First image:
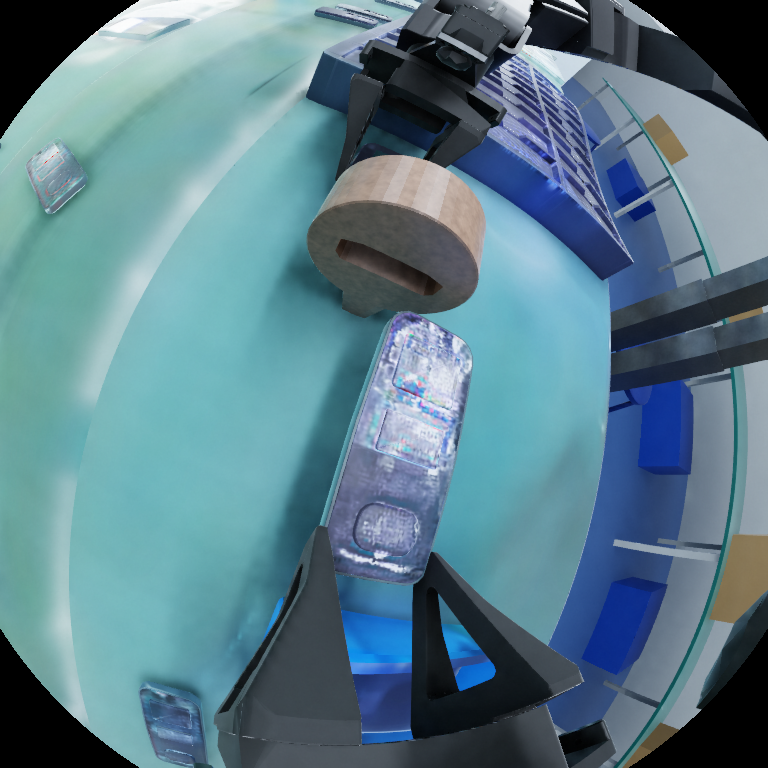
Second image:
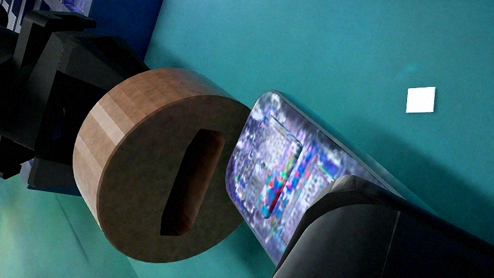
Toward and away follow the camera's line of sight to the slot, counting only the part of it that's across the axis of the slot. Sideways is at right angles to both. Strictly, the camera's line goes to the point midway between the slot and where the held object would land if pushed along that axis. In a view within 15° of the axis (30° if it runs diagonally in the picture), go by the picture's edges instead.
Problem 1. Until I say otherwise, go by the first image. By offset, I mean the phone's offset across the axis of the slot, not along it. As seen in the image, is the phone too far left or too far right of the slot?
Too far right
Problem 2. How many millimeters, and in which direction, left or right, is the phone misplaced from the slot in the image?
28.4 mm, right
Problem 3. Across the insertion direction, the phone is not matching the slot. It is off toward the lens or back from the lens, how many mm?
Back from the lens, 16.4 mm.
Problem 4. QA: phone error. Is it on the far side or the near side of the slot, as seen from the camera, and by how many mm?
Far side, 16.4 mm
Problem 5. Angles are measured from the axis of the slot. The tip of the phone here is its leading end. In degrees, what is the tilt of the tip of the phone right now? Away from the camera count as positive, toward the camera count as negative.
+7°
